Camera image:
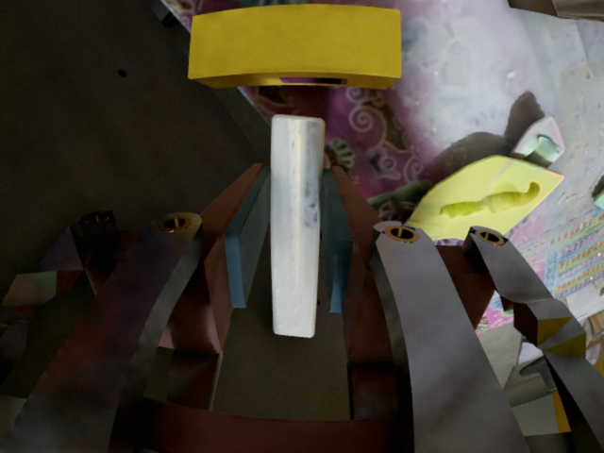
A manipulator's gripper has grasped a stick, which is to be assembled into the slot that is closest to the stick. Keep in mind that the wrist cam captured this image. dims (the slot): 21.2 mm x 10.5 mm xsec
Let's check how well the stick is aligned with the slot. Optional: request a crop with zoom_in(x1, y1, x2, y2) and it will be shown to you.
zoom_in(180, 30, 450, 300)
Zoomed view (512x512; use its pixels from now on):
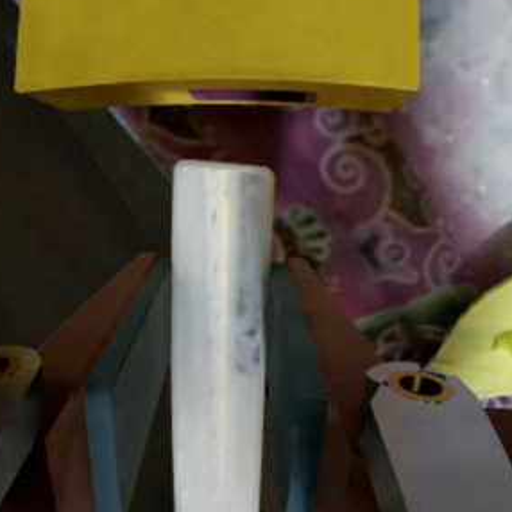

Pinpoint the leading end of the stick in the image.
(223, 161)

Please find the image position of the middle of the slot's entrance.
(253, 95)

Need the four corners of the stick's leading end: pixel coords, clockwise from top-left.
(173, 158), (271, 161), (269, 164), (179, 162)

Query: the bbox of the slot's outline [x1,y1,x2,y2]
[198, 90, 306, 102]

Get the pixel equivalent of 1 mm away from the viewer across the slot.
1.0

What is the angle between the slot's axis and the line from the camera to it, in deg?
78

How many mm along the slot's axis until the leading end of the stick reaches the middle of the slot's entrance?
14.7 mm

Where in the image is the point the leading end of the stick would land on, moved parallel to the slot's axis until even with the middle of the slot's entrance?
(225, 90)

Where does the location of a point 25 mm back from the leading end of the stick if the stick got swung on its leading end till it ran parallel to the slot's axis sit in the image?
(220, 284)

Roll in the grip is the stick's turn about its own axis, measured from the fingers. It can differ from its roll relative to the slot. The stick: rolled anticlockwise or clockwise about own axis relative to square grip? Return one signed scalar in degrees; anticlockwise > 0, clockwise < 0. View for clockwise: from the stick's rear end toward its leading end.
1

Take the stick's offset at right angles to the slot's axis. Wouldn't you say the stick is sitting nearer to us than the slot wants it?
Yes

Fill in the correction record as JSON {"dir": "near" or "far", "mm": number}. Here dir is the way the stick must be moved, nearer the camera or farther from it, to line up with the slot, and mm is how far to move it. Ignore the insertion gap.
{"dir": "far", "mm": 4.7}

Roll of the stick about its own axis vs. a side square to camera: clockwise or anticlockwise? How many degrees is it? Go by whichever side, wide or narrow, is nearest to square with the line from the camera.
3 degrees anticlockwise
